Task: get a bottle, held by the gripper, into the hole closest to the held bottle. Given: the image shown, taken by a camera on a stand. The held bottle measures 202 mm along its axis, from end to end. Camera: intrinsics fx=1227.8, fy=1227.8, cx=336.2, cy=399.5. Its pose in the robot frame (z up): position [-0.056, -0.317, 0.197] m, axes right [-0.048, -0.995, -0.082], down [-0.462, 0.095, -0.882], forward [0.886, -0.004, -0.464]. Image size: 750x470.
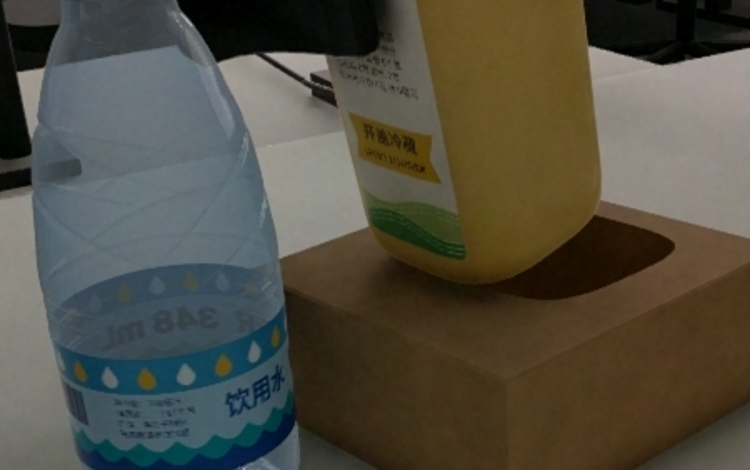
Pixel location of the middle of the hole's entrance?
(545, 249)
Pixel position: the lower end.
(487, 225)
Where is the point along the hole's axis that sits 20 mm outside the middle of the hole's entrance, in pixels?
(545, 188)
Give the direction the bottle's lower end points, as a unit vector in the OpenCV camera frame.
[0.23, 0.76, 0.61]
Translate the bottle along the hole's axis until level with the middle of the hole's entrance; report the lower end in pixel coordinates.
(488, 254)
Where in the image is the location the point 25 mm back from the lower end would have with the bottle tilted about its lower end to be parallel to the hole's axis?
(485, 147)
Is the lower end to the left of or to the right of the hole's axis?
left
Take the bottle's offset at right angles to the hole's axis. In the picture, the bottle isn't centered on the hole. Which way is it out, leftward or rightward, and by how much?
Leftward, 18 mm
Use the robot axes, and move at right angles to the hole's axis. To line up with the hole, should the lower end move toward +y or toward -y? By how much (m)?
-y, 0.018 m
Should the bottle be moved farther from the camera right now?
Yes
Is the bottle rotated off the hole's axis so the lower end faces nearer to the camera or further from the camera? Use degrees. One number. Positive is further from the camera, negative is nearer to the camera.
+12
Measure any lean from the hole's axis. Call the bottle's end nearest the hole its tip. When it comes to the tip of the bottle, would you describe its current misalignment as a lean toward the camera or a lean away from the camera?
Away
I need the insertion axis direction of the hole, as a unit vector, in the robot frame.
[0.00, 0.00, -1.00]
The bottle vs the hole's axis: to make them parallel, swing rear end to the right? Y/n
yes
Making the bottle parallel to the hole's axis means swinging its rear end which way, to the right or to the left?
right
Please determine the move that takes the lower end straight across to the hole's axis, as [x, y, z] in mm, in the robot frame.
[-0.8, -18.1, 0.0]
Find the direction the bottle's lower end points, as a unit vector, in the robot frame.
[0.18, -0.16, -0.97]
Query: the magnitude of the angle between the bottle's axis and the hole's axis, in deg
14 deg
